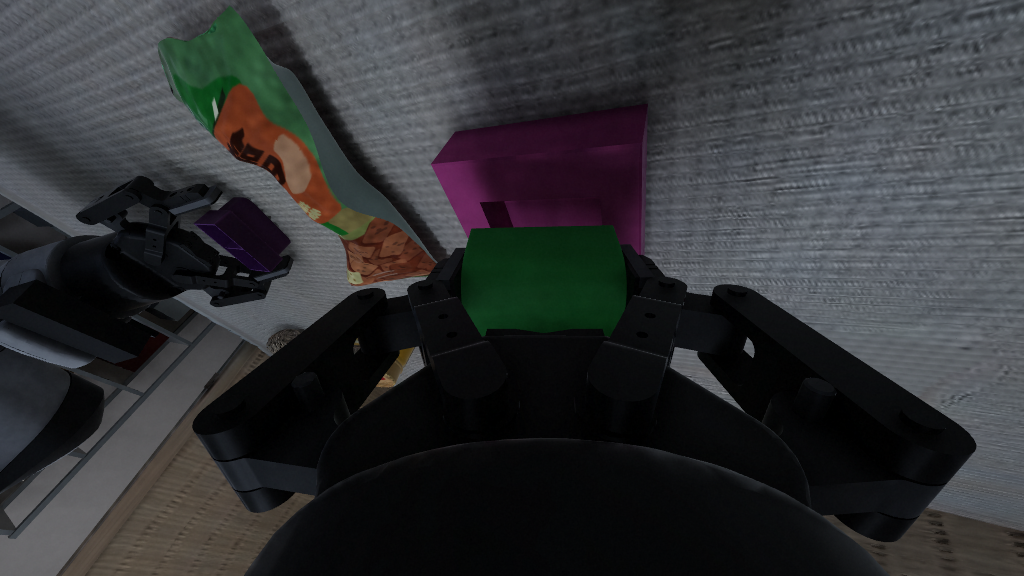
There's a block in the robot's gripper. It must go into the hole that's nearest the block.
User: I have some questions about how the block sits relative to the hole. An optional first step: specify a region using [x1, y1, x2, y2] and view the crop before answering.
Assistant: [430, 80, 700, 350]
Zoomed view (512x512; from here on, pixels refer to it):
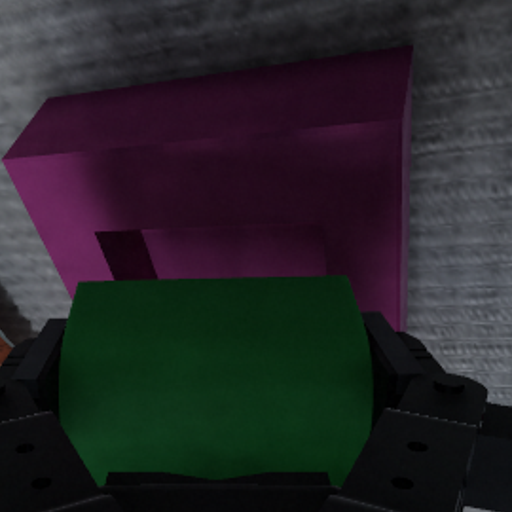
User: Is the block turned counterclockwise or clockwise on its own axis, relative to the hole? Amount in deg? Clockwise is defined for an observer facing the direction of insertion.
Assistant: Clockwise, 11 degrees
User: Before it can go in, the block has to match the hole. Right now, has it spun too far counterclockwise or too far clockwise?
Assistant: clockwise
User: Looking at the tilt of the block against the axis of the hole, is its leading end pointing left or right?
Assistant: Left
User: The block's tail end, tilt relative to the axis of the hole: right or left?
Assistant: Right
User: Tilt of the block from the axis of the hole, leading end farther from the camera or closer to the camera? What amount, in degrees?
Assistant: Farther, 16 degrees
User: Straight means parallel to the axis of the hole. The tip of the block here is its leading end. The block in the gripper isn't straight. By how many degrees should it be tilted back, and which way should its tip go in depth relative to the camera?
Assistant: 16°, tip toward the camera
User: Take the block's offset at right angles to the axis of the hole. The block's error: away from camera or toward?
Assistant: Toward the camera.
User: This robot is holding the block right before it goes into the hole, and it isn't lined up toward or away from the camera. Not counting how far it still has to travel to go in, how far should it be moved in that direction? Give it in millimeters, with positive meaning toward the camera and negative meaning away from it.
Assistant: -10 mm
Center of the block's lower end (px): (210, 382)
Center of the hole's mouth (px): (222, 313)
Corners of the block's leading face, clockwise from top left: (77, 281), (348, 275), (318, 464), (105, 464)
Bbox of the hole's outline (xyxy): [93, 221, 337, 386]
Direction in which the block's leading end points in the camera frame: [0.05, -0.65, 0.76]
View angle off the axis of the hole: 47 degrees
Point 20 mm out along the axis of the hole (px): (206, 362)
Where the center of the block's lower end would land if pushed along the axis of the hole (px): (238, 294)
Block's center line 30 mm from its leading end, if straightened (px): (179, 479)
